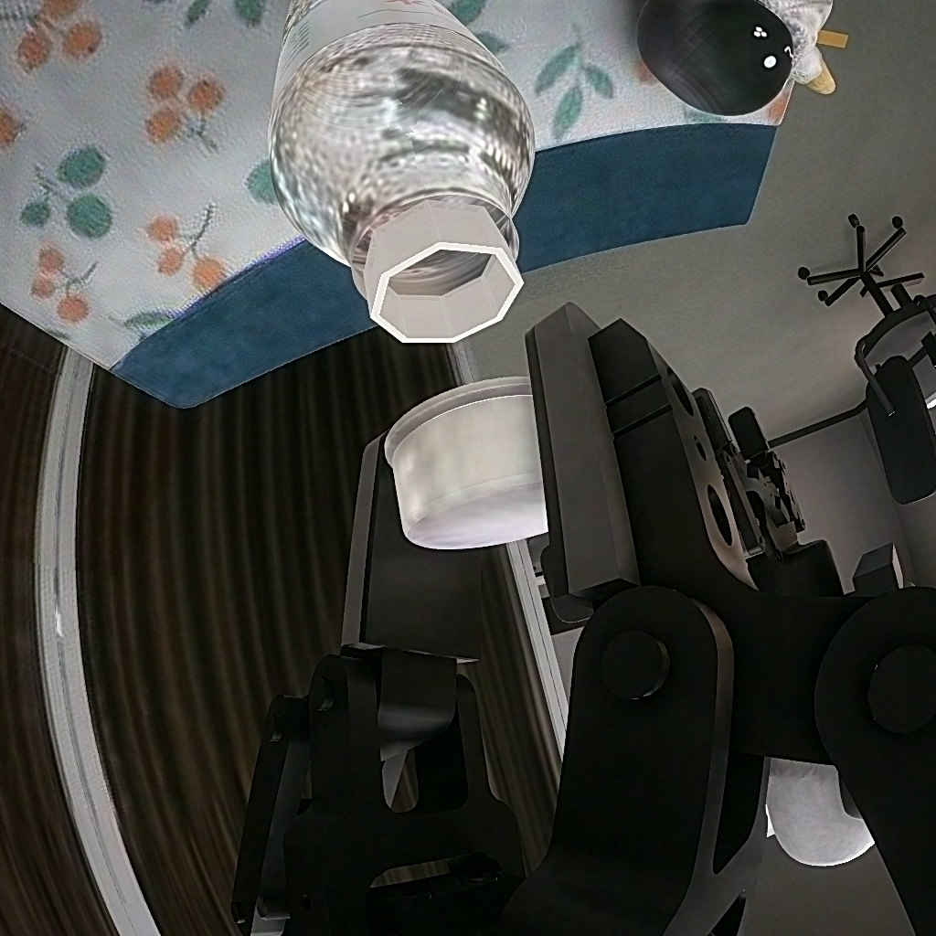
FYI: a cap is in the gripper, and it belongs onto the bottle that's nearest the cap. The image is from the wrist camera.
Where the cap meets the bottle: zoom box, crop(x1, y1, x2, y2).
crop(340, 220, 730, 610)
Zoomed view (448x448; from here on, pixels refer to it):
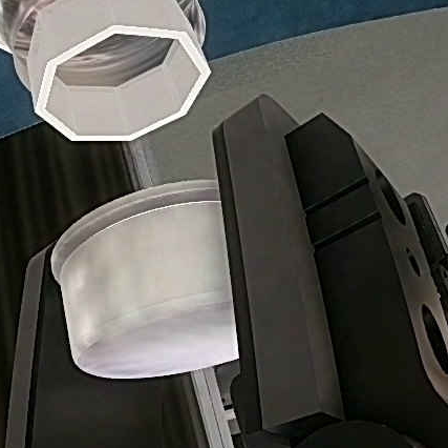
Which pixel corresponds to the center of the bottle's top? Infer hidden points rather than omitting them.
[123, 90]
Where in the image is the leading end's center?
[170, 246]
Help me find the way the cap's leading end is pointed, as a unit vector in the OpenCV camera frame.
[-0.19, -0.91, 0.36]
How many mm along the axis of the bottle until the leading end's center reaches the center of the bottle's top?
23 mm
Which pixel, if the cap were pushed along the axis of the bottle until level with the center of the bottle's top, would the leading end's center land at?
[131, 110]
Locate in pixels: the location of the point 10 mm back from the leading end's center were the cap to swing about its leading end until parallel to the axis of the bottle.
[191, 317]
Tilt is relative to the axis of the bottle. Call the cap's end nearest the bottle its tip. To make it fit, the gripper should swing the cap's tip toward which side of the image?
Left
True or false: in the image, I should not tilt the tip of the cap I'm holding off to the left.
False
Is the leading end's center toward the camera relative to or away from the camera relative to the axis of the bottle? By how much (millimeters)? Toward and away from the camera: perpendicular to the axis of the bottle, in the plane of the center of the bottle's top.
Away, 5 mm
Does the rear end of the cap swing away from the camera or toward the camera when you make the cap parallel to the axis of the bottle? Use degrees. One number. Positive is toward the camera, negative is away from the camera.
-2.2
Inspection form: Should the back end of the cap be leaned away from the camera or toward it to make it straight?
The back end should be leaned 2.2° away from the camera.
